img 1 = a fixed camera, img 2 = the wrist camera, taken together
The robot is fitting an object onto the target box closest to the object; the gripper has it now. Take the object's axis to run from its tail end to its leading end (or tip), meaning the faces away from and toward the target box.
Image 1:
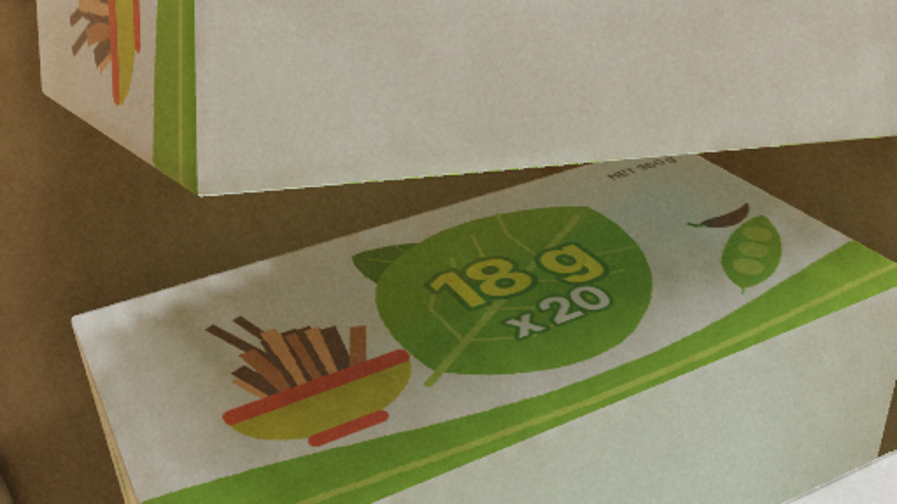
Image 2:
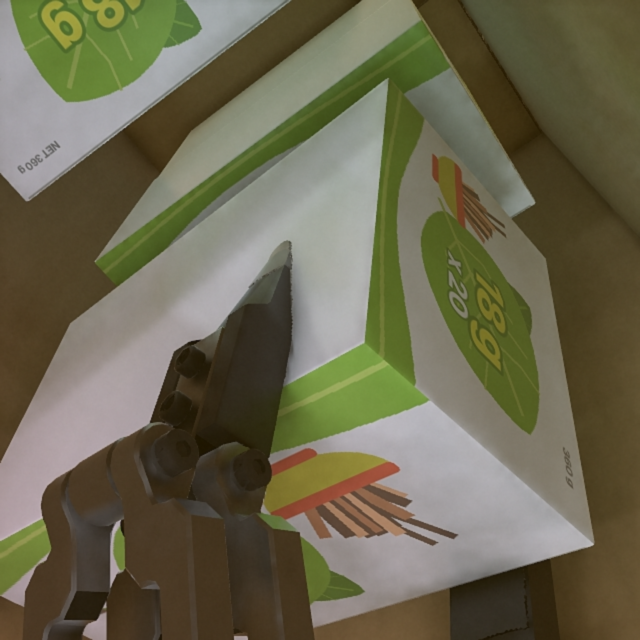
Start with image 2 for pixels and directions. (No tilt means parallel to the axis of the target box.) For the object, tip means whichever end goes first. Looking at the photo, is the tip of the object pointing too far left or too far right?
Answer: It's pointing too far right.
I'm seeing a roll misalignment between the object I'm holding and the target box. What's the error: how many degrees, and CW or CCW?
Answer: 5° CCW
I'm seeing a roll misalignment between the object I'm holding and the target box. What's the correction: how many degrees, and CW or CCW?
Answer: 5° CW
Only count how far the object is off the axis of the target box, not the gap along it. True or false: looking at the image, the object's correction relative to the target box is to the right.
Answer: True
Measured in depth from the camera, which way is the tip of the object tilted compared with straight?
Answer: Toward the camera
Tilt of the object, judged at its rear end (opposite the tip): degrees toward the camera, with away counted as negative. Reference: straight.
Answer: -15°
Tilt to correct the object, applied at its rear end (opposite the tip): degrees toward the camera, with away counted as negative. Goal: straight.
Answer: 15°
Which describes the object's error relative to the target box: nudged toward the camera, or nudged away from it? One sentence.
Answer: It's nudged away from the camera.
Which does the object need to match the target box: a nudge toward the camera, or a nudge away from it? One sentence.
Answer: It needs a nudge toward the camera.
